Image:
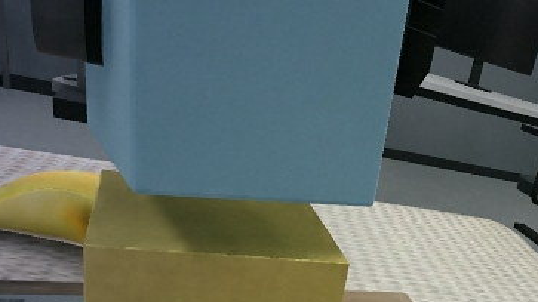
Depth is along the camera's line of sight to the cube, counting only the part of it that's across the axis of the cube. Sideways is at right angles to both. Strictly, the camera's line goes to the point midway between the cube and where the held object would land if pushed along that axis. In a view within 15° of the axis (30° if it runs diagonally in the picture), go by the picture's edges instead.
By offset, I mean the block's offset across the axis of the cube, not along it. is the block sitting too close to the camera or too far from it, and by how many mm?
too close to the camera, 1.9 mm
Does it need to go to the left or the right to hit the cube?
left
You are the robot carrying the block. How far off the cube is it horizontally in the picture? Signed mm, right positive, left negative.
+1.2 mm
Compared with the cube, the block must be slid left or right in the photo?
Left
